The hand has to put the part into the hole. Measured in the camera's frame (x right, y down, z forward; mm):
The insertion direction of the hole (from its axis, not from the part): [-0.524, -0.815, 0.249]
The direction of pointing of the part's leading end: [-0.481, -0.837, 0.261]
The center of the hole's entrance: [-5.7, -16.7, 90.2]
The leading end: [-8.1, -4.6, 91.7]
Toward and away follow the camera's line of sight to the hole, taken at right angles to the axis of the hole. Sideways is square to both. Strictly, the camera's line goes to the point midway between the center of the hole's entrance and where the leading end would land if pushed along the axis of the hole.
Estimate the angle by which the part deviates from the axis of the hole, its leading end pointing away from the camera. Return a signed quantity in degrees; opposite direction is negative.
1
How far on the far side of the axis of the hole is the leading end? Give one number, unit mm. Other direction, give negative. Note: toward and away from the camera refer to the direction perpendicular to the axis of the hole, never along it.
4
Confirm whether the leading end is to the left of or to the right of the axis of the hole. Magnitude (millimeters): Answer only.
Left, 9 mm
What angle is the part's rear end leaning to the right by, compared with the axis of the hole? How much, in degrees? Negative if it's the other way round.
-3
